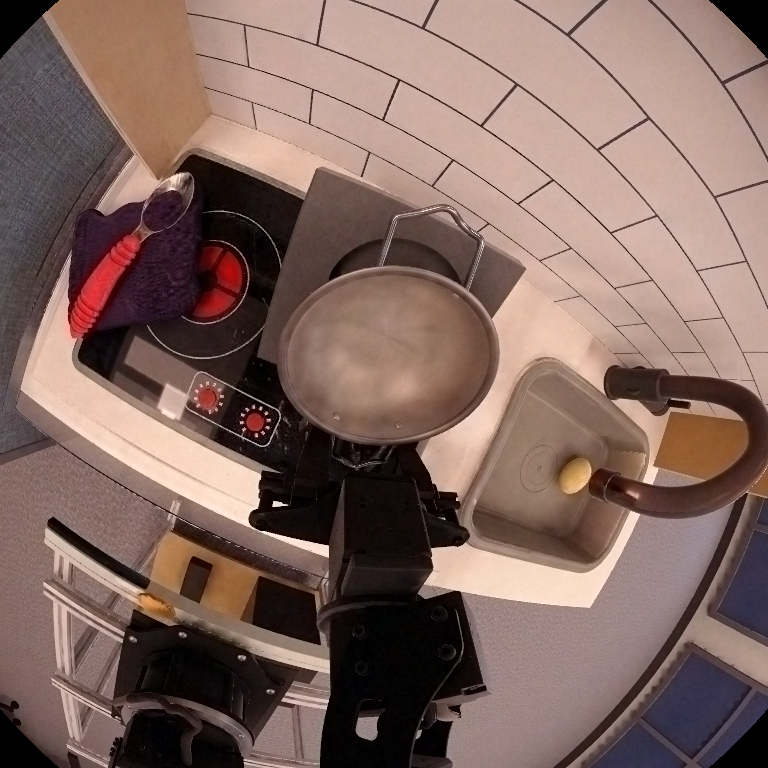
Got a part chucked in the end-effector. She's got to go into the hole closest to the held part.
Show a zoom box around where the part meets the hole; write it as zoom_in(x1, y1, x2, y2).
zoom_in(290, 160, 530, 400)
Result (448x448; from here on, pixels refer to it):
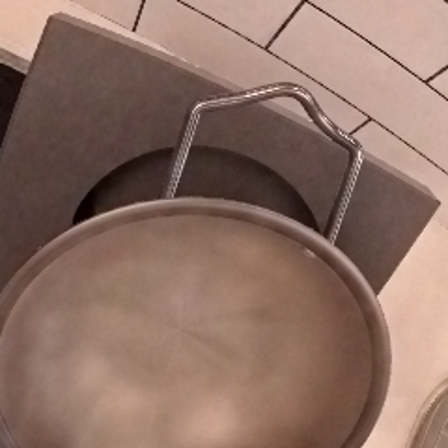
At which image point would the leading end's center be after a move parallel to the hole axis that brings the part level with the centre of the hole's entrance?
[182, 292]
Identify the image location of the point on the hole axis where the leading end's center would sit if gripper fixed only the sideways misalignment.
[191, 306]
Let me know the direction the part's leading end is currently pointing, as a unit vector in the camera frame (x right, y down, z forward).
[-0.04, -0.65, 0.76]
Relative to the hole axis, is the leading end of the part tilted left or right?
Left
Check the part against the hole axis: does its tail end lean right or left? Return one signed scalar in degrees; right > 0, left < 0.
5
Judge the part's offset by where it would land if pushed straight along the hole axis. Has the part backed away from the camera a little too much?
Yes
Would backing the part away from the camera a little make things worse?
Yes
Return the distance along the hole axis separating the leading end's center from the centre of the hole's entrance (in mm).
20.0
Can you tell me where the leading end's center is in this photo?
[180, 327]
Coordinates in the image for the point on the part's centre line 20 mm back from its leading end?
[184, 371]
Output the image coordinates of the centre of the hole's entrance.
[193, 272]
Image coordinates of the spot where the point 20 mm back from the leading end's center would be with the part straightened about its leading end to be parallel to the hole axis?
[177, 370]
